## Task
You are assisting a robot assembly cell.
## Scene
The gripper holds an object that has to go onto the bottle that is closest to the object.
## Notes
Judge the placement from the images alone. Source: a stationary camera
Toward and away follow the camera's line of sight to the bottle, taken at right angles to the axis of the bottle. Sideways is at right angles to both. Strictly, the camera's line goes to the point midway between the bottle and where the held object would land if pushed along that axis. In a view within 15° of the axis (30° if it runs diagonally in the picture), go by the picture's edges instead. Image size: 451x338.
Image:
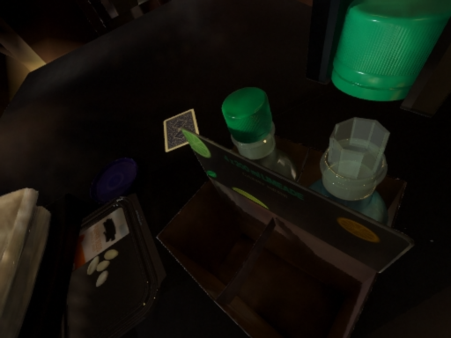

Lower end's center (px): [374, 78]
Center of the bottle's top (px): [358, 135]
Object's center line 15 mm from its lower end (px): [396, 23]
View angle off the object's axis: 63°
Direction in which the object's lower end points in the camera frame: [0.14, 0.64, 0.76]
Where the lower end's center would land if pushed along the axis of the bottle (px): [361, 132]
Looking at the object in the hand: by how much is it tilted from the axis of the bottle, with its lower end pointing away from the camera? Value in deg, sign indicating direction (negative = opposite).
-8
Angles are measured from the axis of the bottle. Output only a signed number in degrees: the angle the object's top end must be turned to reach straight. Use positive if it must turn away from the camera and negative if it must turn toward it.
-8
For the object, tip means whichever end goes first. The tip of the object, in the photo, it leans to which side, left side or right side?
left
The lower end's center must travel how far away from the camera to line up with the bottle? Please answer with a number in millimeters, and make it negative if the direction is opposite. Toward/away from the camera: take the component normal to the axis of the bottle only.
-1.9
